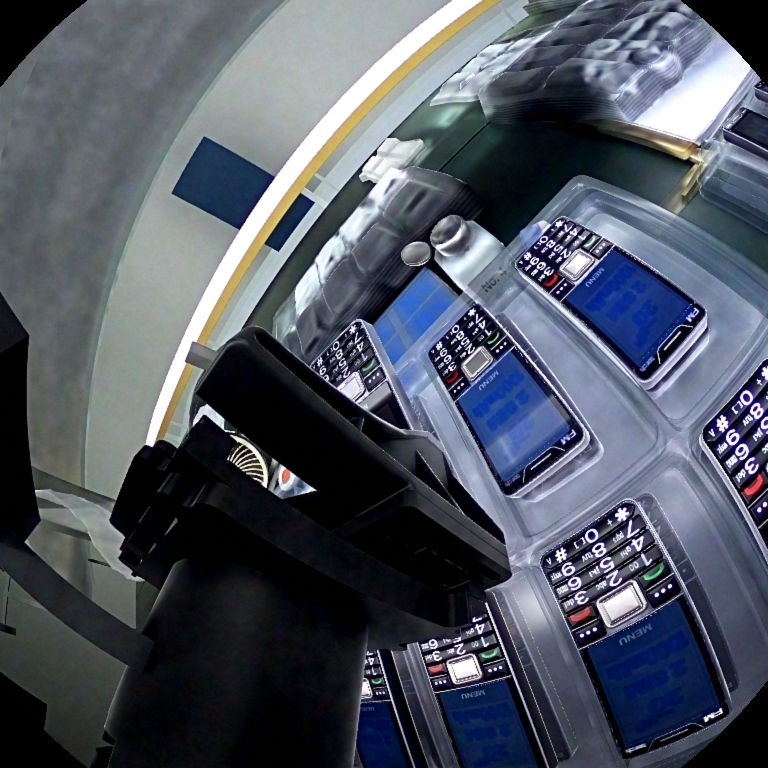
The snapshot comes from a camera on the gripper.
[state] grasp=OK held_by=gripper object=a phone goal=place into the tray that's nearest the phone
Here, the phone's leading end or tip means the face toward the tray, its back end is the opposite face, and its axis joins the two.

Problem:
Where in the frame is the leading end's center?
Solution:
[377, 423]

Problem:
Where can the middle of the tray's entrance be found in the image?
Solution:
[409, 473]

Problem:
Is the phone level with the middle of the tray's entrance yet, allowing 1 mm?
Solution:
No

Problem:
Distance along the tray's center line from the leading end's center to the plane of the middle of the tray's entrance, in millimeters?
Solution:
31 mm

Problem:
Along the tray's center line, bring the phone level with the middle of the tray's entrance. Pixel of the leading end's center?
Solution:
[414, 436]

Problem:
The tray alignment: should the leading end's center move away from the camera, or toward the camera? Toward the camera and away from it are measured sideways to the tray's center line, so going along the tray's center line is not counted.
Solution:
Toward

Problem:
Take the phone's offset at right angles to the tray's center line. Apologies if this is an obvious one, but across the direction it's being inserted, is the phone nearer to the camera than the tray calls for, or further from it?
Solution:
further

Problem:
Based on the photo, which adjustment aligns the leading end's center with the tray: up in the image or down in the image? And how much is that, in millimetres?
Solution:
Down, 22 mm

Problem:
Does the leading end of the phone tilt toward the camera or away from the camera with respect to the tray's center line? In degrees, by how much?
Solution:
Away, 11°

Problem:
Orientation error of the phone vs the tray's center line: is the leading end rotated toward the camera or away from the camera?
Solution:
Away

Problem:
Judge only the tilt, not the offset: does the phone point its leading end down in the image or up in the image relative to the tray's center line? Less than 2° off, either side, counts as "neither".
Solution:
Up

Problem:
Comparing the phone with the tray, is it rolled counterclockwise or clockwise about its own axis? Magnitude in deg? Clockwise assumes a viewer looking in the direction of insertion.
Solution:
Clockwise, 4°

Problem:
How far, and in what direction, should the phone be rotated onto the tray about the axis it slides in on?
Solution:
4 degrees counterclockwise
